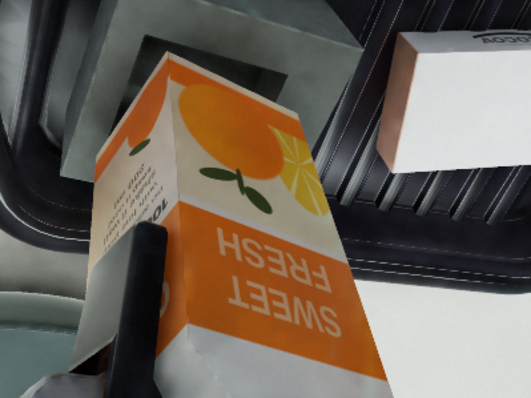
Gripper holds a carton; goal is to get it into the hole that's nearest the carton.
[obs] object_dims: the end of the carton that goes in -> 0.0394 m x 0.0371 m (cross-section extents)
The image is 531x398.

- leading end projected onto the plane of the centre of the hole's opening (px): (192, 117)
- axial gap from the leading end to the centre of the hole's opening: 8.3 mm
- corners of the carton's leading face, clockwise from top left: (167, 50), (298, 113), (221, 205), (95, 156)
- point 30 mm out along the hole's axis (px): (210, 185)
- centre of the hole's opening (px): (194, 115)
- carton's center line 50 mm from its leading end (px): (217, 295)
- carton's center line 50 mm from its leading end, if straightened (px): (229, 279)
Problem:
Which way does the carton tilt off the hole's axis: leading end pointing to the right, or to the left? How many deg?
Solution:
right, 3.4 deg
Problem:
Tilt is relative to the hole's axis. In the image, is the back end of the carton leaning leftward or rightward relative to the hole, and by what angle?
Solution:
Leftward, 3.4°
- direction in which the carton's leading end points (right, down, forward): [-0.12, -0.56, 0.82]
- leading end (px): (196, 134)
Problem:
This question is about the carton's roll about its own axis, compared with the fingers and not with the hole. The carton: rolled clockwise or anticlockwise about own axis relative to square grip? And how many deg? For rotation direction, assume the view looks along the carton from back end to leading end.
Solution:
clockwise, 0.9 deg
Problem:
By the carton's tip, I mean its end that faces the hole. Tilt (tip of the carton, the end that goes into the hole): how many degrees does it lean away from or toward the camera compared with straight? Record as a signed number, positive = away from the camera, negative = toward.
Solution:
-4.4°
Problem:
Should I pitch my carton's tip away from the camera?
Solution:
Yes.
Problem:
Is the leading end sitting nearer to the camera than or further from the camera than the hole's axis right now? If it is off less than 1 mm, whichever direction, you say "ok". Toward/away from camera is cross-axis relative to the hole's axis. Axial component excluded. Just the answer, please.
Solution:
ok
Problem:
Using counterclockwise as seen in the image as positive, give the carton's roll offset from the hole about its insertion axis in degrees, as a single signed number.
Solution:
-11.0
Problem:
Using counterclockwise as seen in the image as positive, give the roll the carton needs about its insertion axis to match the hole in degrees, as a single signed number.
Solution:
11.0
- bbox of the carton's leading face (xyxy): [95, 50, 298, 205]
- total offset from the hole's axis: 0.7 mm
